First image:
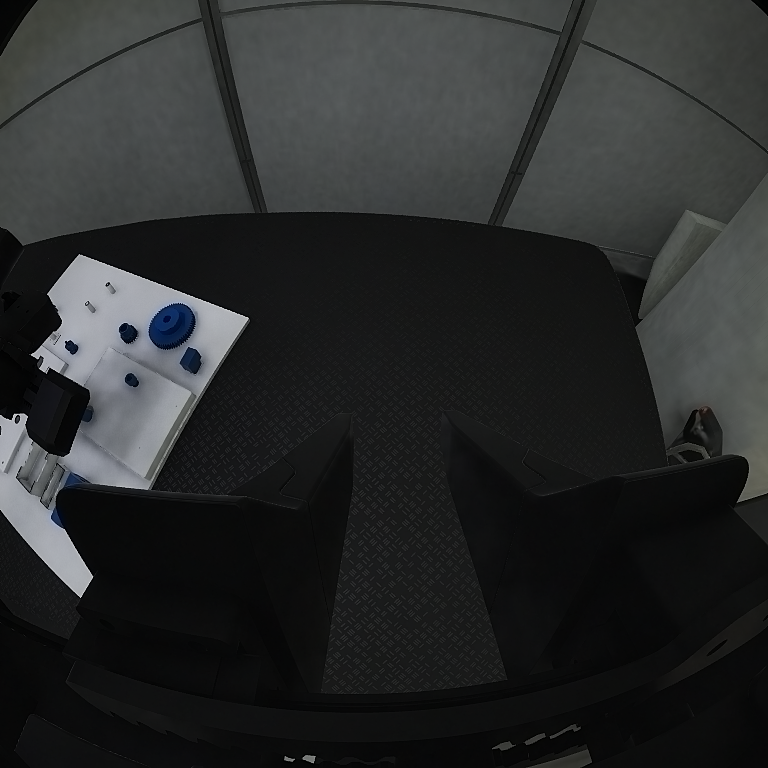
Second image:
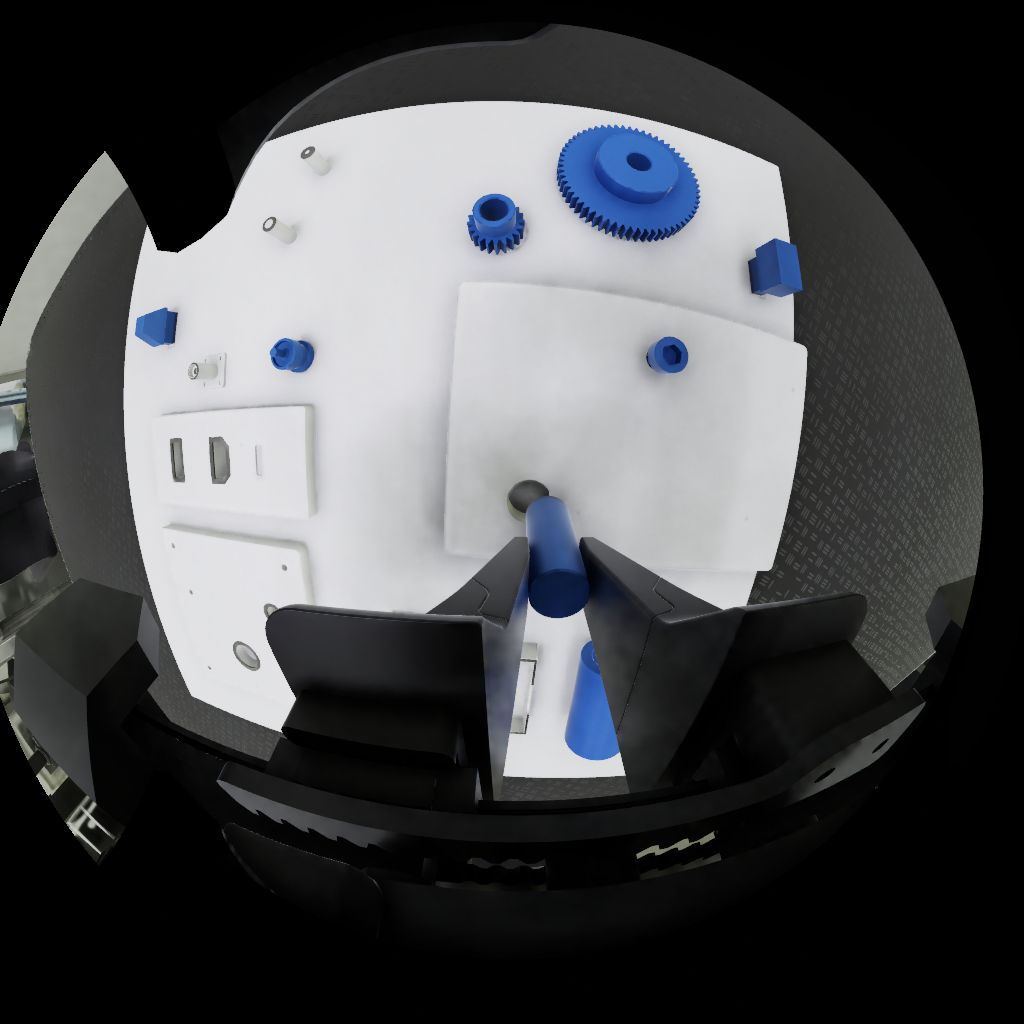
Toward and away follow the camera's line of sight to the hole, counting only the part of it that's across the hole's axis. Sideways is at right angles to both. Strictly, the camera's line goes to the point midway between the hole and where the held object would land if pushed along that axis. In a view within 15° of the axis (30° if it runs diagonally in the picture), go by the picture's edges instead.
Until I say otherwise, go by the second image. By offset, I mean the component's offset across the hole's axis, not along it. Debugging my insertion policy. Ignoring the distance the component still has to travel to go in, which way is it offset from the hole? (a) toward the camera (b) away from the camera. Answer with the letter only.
b
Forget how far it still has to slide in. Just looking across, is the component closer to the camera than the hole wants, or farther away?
farther away
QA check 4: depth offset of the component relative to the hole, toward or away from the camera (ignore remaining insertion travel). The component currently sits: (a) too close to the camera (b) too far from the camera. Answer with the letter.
b
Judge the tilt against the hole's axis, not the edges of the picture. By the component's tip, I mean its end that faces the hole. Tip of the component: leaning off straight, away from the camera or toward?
Toward
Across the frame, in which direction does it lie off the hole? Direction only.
right
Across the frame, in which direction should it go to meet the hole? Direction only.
left
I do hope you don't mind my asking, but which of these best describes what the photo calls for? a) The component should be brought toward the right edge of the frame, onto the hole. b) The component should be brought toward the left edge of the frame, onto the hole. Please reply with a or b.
b
